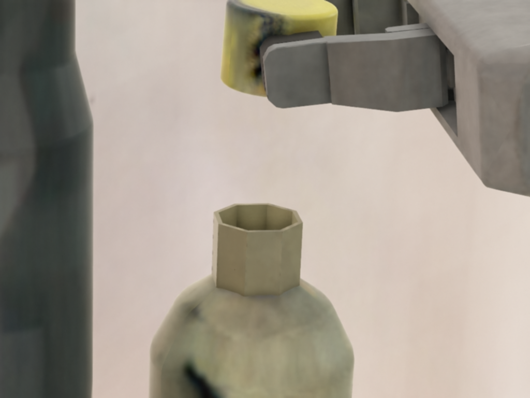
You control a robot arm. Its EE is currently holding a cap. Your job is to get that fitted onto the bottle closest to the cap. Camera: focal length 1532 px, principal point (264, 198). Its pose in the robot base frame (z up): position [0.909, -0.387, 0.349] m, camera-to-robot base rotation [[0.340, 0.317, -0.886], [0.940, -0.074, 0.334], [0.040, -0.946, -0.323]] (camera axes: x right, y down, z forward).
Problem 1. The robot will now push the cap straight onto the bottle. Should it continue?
No. Move the cap 4 mm left. Then guide it straight on.
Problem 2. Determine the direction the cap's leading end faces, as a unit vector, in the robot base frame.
[-0.02, -0.03, -1.00]
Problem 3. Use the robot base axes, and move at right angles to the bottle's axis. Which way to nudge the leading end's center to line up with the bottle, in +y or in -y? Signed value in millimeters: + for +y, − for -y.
-4
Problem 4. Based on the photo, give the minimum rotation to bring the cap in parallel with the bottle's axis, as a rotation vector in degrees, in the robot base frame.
[2, -1, 0]
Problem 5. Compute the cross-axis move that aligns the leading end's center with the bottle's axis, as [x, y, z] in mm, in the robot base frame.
[-1.0, -3.7, 0.0]
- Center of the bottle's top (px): (257, 217)
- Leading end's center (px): (275, 84)
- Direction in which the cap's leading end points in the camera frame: [-0.07, 0.94, 0.33]
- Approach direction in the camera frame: [-0.04, 0.95, 0.32]
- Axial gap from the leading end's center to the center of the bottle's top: 43 mm
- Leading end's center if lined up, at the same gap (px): (263, 84)
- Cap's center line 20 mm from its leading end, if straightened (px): (278, 19)
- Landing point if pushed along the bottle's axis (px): (269, 217)
